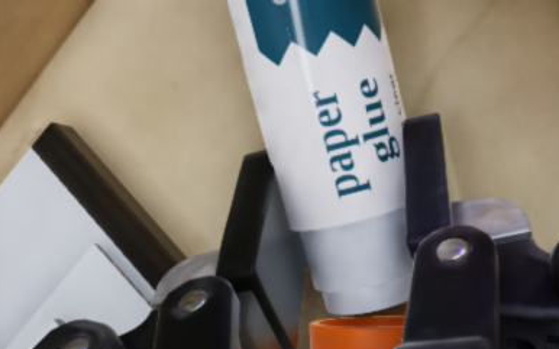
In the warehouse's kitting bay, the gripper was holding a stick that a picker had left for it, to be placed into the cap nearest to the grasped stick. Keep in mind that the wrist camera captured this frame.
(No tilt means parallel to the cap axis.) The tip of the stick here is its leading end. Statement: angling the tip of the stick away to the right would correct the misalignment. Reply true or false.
false
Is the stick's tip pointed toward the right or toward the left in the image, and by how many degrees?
Toward the right, 13°
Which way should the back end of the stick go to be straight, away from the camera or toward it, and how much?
Away from the camera, 12 degrees.
